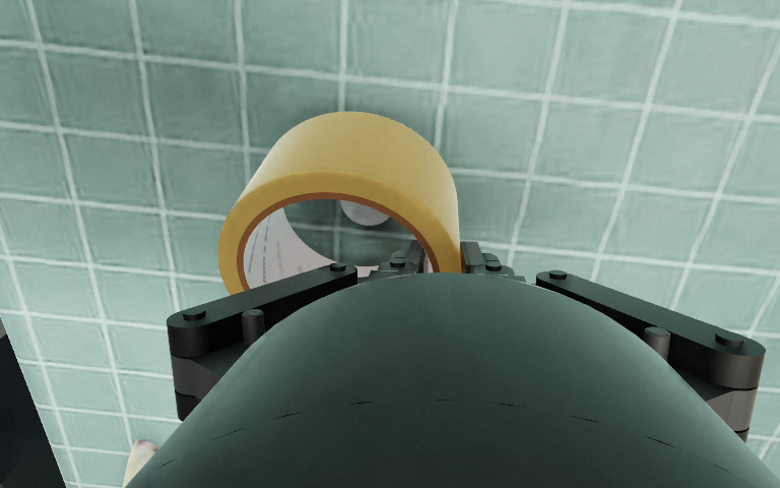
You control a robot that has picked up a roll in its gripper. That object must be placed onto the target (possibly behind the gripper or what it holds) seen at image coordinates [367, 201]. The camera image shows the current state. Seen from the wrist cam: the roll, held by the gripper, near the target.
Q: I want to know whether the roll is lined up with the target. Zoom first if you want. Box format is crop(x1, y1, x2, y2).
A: crop(190, 50, 480, 340)
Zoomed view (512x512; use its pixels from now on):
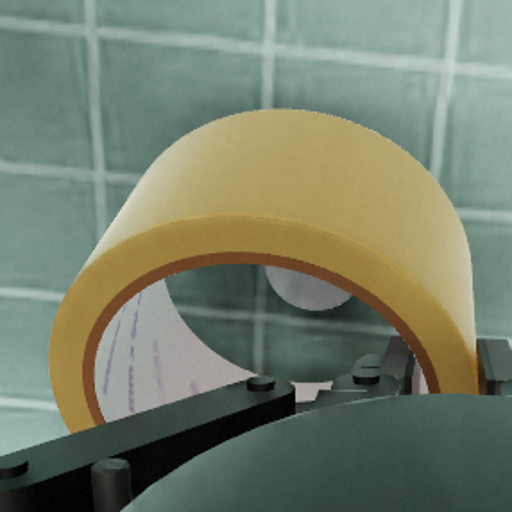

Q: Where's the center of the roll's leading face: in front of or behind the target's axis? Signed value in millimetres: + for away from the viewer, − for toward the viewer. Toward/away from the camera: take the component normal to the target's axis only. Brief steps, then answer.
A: Leading end at (295, 276), target at (313, 267)
Gap along the axis ≈ 11.5 mm
Pushed straight on, it lands at (300, 262)
Its miss has a component of 1.5 px toward the viewer
Scale that way ≈ 3.29 px/mm
Offset = 1.5 / 3.29 = 0.5 mm
Answer: -0.5

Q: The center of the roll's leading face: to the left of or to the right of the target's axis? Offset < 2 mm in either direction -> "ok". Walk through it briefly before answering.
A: Leading end at (295, 276), target at (313, 267)
Gap along the axis ≈ 11.5 mm
Pushed straight on, it lands at (300, 262)
Its miss has a component of 13.5 px to the left
Scale that way ≈ 3.53 px/mm
Offset = 13.5 / 3.53 = 3.8 mm
Answer: Left

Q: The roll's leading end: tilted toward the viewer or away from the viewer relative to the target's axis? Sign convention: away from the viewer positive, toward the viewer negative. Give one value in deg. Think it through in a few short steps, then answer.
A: Leading end at (295, 276)
30 mm back along its center line: (278, 342)
If it were straight, that would be at (280, 322)
The difference has a component of 20.7 px away from the viewer
At about 3.73 px/mm, that's 20.7 / 3.73 = 5.5 mm
Its tail end leans asin(5.5 / 30) = 11° that way, so its leading end points toward the viewer
Answer: -11
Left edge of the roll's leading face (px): (124, 226)
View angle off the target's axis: 22°
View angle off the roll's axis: 33°
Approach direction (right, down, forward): [0.06, -0.44, 0.90]
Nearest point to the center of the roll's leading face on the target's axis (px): (308, 282)
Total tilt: 11°
